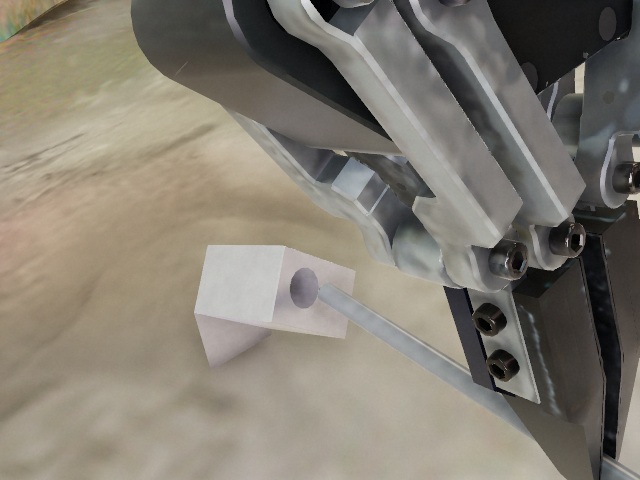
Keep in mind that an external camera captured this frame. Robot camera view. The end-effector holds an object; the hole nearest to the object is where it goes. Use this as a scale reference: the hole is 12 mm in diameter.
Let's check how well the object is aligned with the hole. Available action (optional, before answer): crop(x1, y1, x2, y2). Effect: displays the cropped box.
crop(250, 240, 380, 370)
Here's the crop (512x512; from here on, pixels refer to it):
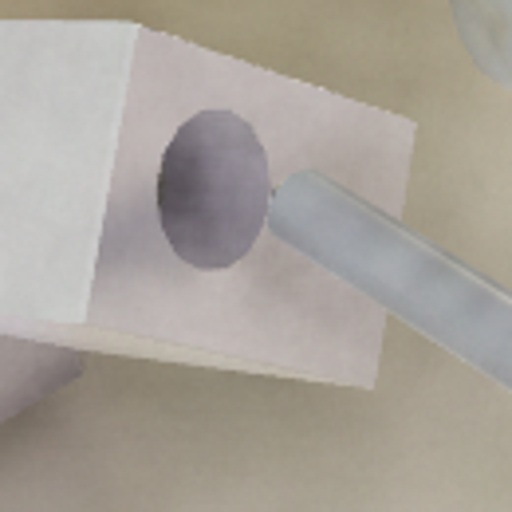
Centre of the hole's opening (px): (214, 189)
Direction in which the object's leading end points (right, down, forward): [-0.67, -0.38, 0.63]
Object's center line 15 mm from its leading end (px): (431, 290)
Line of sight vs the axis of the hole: 47 deg
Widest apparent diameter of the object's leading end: 80 px
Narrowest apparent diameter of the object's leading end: 48 px
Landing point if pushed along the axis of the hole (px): (262, 195)
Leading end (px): (286, 197)

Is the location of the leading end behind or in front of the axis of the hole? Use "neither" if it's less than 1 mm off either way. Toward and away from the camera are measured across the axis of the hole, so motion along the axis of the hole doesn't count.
Behind

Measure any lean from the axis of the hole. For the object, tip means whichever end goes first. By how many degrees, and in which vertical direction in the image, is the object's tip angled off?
22° up
